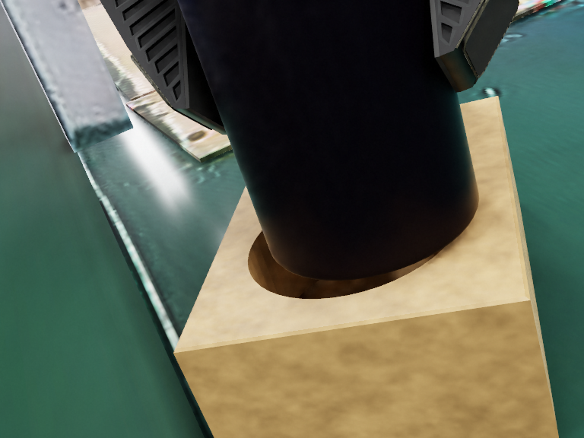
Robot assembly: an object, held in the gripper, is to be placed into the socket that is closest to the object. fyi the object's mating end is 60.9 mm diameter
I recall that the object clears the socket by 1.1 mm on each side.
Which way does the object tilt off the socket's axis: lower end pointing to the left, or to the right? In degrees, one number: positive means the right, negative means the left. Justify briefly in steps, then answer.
Lower end at (371, 218)
50 mm back along its center line: (323, 53)
If it were straight, that would be at (322, 54)
The difference has a component of 1.9 px to the right
At about 3.92 px/mm, that's 1.9 / 3.92 = 0.5 mm
Its tail end leans asin(0.5 / 50) = 1° that way, so its lower end points to the left
=> -1
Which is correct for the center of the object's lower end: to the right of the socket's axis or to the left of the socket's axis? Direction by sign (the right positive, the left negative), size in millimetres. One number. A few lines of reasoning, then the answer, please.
Lower end at (371, 218), socket at (351, 231)
Gap along the axis ≈ 2.1 mm
Pushed straight in, it lands at (373, 224)
Its miss has a component of 22.9 px to the right
Scale that way ≈ 3.5 px/mm
Offset = 22.9 / 3.5 = 6.5 mm
=> +6.5
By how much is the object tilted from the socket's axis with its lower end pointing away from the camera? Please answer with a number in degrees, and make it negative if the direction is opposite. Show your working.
If it were straight, the object would be seen about 61° from end-on
It's seen about 61° from end-on
Its tail end leans 61 - 61 = 0°
=> 0
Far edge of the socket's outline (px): (338, 184)
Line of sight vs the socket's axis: 61 deg
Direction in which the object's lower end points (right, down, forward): [0.29, 0.84, 0.45]
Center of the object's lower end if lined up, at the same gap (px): (349, 225)
